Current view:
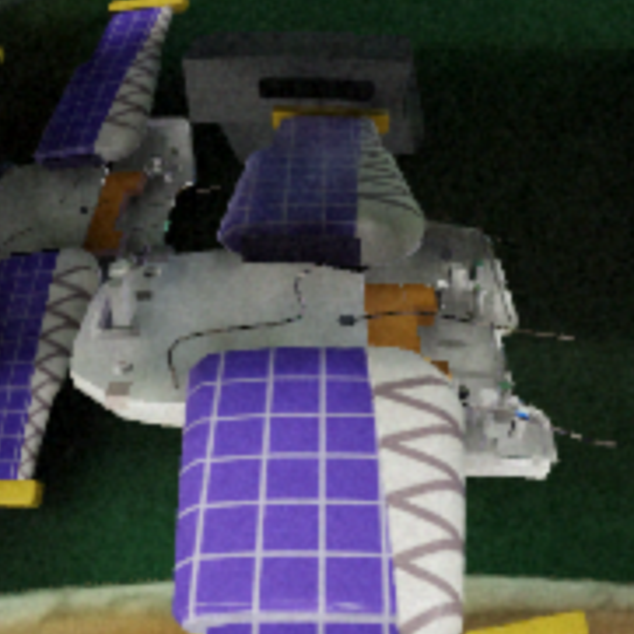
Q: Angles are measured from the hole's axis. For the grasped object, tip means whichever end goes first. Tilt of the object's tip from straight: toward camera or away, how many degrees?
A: Away, 8°

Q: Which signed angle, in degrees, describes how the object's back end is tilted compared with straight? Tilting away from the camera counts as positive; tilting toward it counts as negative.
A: -8°

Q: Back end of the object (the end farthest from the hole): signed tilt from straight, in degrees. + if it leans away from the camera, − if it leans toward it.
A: -8°

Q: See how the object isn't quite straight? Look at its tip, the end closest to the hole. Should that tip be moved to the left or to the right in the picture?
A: Right

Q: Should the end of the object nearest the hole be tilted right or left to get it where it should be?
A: right

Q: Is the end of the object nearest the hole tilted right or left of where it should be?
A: left

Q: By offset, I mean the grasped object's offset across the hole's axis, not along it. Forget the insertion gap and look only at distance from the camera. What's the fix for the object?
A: Move it toward the camera.

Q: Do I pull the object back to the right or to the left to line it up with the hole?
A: left
